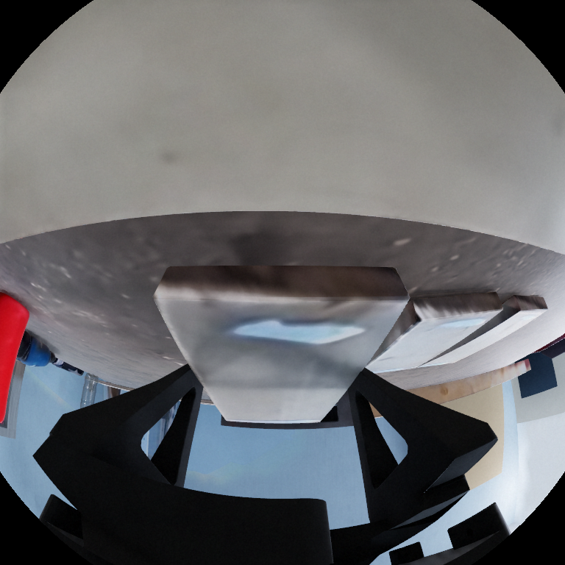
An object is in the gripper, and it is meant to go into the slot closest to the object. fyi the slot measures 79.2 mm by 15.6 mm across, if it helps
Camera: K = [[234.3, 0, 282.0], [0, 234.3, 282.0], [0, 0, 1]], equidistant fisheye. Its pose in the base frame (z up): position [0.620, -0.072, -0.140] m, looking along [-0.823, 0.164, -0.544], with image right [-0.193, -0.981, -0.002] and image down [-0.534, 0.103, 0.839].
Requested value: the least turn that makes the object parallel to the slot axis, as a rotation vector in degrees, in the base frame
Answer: [0, -13, 13]
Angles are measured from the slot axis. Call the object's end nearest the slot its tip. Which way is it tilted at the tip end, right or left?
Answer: left
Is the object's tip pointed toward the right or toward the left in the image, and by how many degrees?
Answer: Toward the left, 13°
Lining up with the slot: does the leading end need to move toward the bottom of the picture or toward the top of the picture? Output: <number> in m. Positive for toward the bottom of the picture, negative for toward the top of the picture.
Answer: 0.000
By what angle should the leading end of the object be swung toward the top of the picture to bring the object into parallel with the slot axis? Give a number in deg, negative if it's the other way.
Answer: +13
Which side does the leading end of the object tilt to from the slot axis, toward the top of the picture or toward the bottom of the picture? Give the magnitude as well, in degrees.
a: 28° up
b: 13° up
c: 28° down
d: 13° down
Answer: d
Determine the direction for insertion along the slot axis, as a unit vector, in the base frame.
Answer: [-1.00, 0.00, 0.00]
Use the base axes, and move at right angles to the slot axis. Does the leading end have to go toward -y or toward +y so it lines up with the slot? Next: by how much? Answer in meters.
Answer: -y, 0.015 m
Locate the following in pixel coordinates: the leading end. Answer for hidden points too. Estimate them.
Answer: [272, 415]
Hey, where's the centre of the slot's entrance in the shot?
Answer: [292, 415]
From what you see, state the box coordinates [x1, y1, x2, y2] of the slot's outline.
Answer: [249, 404, 338, 422]
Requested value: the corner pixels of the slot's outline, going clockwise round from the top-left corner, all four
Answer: [249, 406], [338, 404], [338, 421], [249, 422]
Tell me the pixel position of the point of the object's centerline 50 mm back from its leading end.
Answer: [272, 397]
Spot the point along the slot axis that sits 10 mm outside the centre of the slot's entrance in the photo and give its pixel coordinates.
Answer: [290, 415]
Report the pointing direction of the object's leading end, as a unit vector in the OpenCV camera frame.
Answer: [-0.04, 0.72, 0.69]
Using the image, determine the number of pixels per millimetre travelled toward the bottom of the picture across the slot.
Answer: 1.1
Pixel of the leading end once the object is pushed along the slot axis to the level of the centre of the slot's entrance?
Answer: [276, 415]
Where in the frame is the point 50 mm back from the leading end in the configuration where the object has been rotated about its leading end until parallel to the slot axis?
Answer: [254, 414]
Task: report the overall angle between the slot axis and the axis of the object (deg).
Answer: 19°
